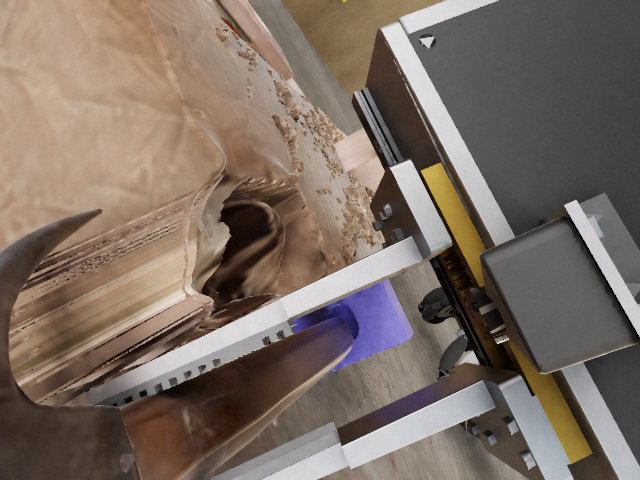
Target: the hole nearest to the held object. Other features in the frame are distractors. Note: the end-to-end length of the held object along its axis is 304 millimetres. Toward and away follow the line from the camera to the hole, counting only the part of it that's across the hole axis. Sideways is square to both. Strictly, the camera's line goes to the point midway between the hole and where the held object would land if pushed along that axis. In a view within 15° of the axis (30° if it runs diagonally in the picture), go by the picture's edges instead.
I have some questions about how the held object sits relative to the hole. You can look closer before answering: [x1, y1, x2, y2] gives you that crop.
[260, 270, 380, 390]
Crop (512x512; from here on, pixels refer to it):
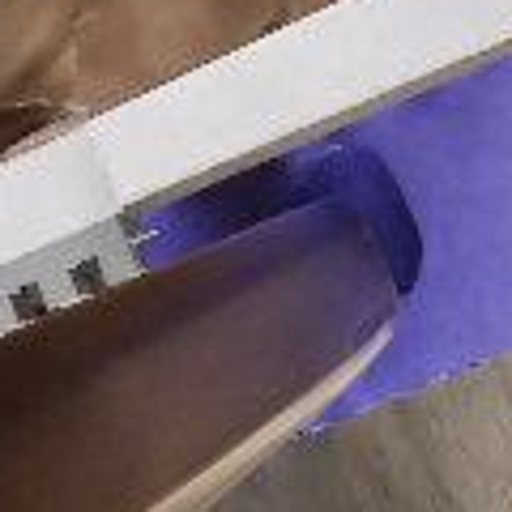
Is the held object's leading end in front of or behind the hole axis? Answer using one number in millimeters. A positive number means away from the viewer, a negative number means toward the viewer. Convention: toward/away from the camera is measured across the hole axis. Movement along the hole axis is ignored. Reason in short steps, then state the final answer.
Leading end at (334, 279), hole at (354, 226)
Gap along the axis ≈ 1.6 mm
Pushed straight in, it lands at (337, 277)
Its miss has a component of 39.6 px away from the viewer
Scale that way ≈ 5.01 px/mm
Offset = 39.6 / 5.01 = 7.9 mm
Answer: 7.9
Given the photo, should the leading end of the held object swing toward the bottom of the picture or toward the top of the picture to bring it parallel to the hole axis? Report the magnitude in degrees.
0 deg
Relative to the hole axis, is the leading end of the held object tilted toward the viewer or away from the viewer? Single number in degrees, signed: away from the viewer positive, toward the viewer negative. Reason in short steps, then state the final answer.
Leading end at (334, 279)
50 mm back along its center line: (274, 316)
If it were straight, that would be at (251, 330)
The difference has a component of 25.8 px toward the viewer
At about 5.76 px/mm, that's 25.8 / 5.76 = 4.5 mm
Its tail end leans asin(4.5 / 50) = 5° that way, so its leading end points away from the viewer
Answer: 5
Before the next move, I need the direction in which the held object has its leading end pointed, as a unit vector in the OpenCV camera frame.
[0.24, 0.10, 0.97]
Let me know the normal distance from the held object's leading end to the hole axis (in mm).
10.3 mm
